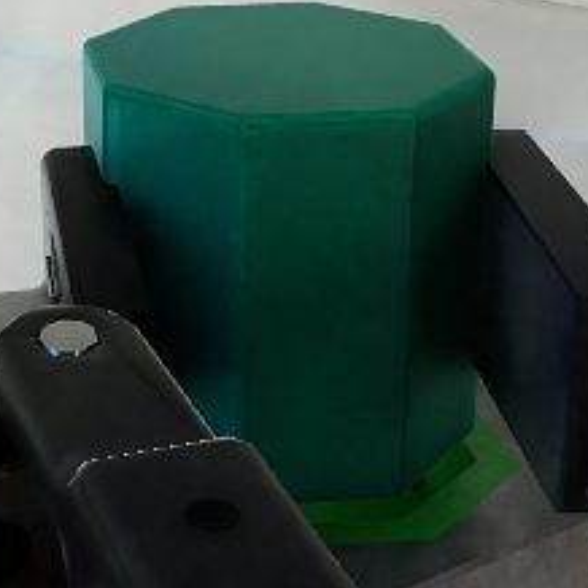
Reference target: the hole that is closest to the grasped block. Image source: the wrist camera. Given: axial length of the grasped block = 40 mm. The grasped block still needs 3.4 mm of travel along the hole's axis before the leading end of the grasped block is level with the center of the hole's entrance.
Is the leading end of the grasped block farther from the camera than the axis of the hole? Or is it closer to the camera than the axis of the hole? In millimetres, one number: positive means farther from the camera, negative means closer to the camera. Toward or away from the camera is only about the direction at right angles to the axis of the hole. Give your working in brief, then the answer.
Leading end at (274, 410), hole at (272, 433)
Gap along the axis ≈ 3.4 mm
Pushed straight in, it lands at (273, 440)
Its miss has a component of 6.7 px closer to the camera
Scale that way ≈ 4.04 px/mm
Offset = 6.7 / 4.04 = 1.7 mm
=> -1.7
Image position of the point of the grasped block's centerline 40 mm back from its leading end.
(282, 51)
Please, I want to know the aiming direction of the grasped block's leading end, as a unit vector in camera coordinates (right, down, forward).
[0.03, 0.94, 0.34]
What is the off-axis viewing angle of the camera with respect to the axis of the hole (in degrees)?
65 deg
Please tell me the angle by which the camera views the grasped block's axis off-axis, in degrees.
60 deg
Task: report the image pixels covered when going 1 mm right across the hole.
9.4
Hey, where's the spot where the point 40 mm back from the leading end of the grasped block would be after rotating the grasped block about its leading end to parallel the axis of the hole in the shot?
(286, 42)
